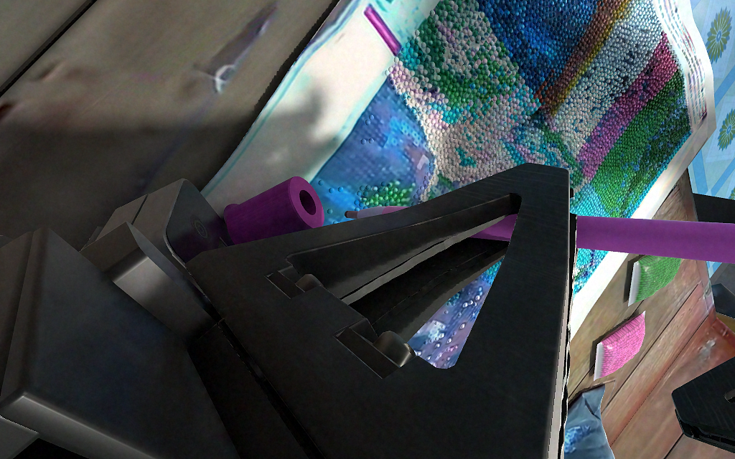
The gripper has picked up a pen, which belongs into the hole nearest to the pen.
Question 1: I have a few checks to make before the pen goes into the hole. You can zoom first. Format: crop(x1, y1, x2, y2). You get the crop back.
crop(270, 170, 380, 280)
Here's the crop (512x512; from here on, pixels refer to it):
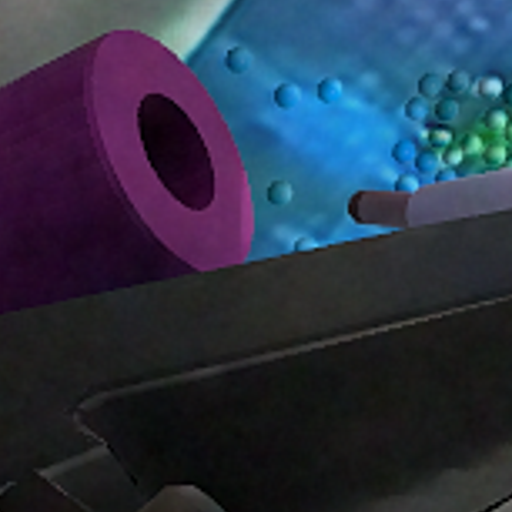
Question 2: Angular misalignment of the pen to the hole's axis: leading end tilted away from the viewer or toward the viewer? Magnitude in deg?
away, 22°
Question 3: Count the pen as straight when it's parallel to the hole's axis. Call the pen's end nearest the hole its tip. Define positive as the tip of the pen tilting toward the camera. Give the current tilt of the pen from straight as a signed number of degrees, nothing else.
-22
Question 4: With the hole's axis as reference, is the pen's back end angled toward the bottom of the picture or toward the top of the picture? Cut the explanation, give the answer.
down
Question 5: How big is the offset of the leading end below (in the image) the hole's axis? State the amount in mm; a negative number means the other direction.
9.1
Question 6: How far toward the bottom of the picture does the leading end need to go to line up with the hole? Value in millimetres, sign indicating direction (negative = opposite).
-9.1
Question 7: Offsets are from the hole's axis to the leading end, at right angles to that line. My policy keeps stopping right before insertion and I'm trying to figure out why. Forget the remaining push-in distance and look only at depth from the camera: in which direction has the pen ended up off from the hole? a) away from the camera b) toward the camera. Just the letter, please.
b
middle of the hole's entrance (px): [177, 151]
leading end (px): [356, 206]
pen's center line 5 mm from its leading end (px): [411, 210]
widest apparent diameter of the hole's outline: 128 px
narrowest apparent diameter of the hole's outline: 58 px
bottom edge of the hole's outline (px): [204, 209]
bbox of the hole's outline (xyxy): [137, 92, 214, 210]
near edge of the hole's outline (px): [148, 161]
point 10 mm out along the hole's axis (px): [287, 99]
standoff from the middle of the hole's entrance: 12.7 mm
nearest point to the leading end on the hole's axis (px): [318, 84]
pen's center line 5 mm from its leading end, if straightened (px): [416, 180]
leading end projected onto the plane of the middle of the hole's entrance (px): [212, 269]
